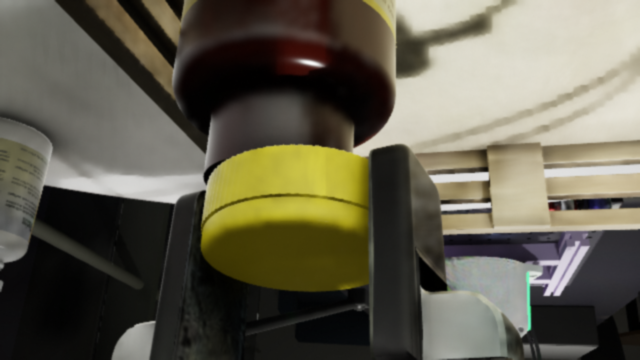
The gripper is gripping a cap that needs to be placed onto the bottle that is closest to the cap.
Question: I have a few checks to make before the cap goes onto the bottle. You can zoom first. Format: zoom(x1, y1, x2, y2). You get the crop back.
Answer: zoom(190, 20, 510, 340)
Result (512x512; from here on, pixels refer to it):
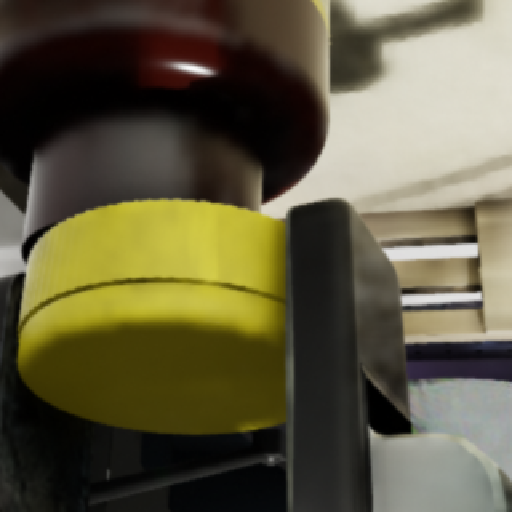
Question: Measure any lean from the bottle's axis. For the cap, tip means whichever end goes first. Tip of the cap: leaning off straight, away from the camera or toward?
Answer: Away
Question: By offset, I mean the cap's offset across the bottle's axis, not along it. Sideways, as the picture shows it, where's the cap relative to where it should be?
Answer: Too far right
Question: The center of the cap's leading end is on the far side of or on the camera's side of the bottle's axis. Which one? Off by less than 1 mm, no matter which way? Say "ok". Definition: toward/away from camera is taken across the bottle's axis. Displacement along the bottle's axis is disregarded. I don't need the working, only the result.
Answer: Camera's side
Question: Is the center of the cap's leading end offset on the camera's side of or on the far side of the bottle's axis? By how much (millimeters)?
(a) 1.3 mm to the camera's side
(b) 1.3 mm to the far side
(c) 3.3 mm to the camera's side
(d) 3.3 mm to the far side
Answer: c
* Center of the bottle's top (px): (141,264)
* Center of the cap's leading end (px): (182,282)
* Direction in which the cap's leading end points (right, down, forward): [0.04, -0.87, 0.49]
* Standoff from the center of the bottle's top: 3.3 mm
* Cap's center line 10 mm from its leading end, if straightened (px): (178,356)
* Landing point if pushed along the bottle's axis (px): (184,258)
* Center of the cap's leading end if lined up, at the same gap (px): (139,287)
